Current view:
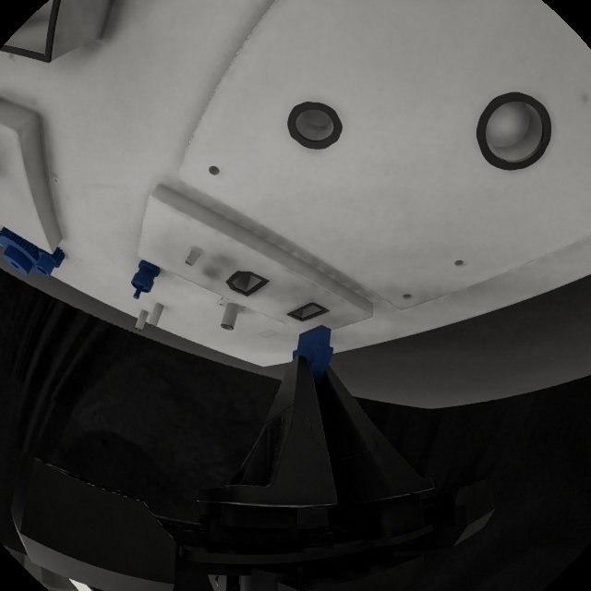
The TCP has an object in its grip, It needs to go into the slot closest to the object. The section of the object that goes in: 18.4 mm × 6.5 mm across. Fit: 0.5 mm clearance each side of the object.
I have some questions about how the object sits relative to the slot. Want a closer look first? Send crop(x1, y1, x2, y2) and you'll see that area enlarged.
crop(260, 270, 370, 380)
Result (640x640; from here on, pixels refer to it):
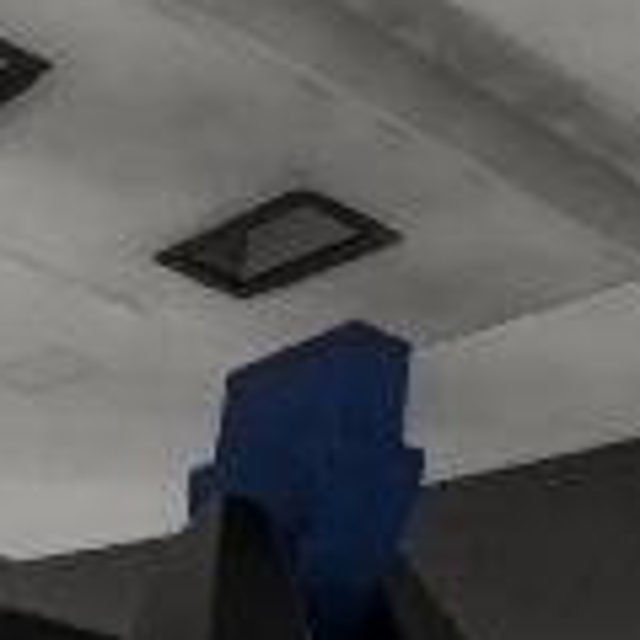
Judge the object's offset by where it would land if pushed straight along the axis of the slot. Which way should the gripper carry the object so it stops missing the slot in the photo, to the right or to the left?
It should carry it to the left.
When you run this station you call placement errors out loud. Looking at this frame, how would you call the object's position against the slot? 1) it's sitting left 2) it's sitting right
2
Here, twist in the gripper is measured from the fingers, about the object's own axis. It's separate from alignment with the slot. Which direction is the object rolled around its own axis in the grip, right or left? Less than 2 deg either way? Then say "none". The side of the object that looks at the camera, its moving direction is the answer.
right
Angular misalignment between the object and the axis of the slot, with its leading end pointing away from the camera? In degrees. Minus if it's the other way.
2.5
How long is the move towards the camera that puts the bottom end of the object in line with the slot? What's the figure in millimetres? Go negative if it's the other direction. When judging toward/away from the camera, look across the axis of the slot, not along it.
0.0
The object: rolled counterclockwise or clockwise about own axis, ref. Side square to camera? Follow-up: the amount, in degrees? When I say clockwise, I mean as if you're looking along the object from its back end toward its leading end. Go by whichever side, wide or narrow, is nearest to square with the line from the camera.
35.8 deg clockwise
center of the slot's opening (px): (271, 249)
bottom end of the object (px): (316, 358)
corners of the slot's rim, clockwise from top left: (177, 260), (307, 204), (373, 236), (240, 288)
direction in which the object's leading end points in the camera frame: [0.15, -0.85, 0.51]
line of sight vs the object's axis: 66.4 deg
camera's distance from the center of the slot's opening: 14.0 cm
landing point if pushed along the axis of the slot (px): (331, 258)
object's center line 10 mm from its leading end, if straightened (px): (300, 464)
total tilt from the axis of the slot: 2.7 deg
